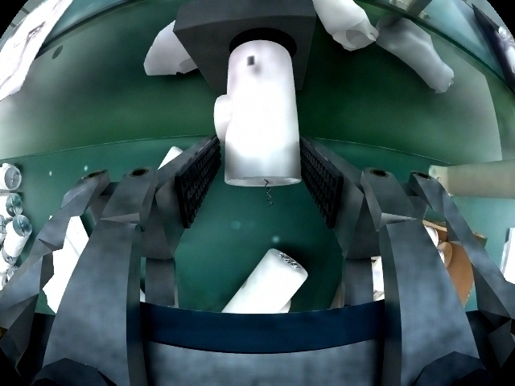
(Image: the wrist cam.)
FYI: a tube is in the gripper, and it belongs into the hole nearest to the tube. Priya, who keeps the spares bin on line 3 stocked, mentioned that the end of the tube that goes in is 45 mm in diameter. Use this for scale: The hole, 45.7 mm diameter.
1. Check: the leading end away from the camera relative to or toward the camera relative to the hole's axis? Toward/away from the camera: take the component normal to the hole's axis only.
toward
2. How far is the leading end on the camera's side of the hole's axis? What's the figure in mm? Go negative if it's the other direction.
7
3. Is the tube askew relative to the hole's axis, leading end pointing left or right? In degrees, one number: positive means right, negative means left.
-1
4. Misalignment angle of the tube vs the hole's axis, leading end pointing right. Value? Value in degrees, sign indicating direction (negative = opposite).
-1
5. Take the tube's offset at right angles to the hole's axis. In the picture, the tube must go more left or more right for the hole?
More right
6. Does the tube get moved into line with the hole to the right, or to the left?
right
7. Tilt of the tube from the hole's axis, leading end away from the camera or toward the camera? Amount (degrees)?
away, 5°
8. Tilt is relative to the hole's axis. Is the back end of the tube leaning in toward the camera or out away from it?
toward
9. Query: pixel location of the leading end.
(259, 59)
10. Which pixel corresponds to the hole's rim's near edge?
(262, 30)
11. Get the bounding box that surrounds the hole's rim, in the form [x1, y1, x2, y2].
[233, 31, 292, 65]
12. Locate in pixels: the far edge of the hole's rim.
(263, 65)
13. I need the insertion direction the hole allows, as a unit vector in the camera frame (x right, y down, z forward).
[-0.01, -1.00, -0.01]
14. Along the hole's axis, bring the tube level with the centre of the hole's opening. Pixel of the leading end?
(259, 44)
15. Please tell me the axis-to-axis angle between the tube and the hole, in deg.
5°
